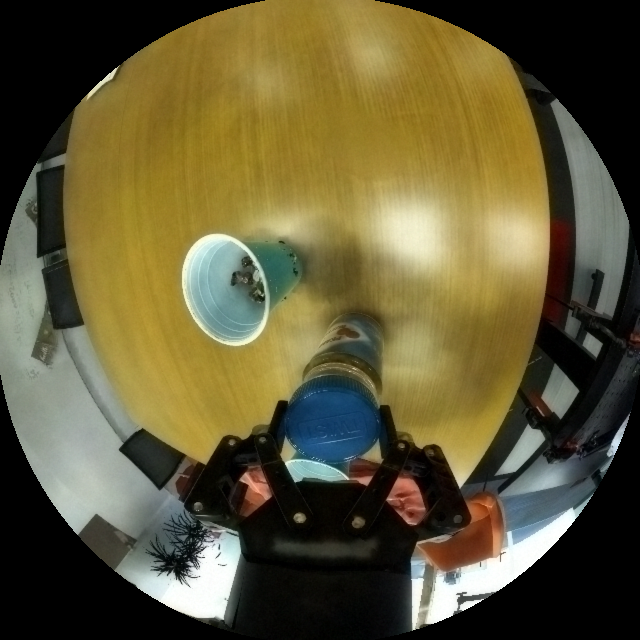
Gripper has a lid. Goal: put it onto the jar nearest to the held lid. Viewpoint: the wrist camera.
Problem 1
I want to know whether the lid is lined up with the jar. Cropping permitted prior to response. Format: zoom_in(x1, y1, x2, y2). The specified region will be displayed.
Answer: zoom_in(270, 340, 410, 480)
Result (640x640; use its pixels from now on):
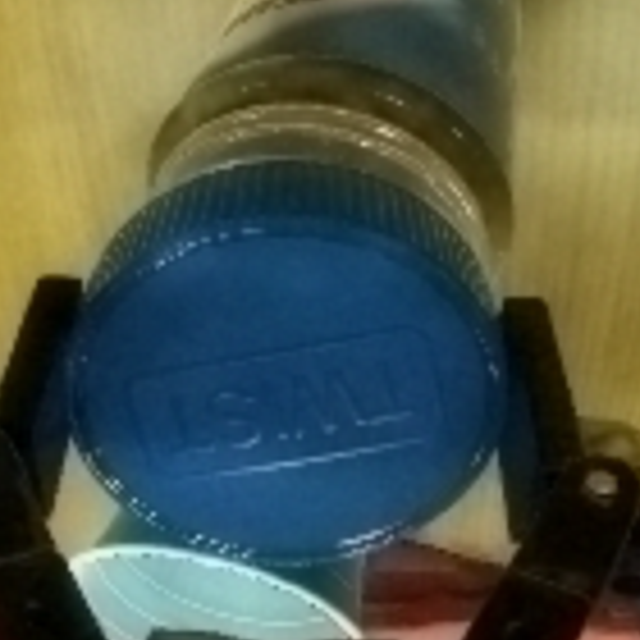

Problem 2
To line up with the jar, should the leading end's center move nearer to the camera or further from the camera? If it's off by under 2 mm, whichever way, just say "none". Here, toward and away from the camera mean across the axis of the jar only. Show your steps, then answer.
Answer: Leading end at [287, 347], jar at [299, 296]
Gap along the axis ≈ 12.3 mm
Pushed straight on, it lands at [302, 299]
Its miss has a component of 1.7 px further from the camera
Scale that way ≈ 3.76 px/mm
Offset = 1.7 / 3.76 = 0.5 mm
=> none

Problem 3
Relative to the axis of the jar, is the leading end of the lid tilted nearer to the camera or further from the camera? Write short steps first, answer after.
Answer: Leading end at [287, 347]
10 mm back along its center line: [285, 379]
If it were straight, that would be at [273, 389]
The difference has a component of 10.3 px nearer to the camera
At about 3.71 px/mm, that's 10.3 / 3.71 = 2.8 mm
Its back end leans asin(2.8 / 10) = 16° that way, so its leading end points further from the camera
=> Further

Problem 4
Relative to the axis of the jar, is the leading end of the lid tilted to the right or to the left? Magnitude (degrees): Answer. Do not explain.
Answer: 8° left

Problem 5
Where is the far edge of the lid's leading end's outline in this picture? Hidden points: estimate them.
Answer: [245, 495]

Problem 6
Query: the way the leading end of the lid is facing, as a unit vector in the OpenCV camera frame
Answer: [0.08, -0.16, 0.98]
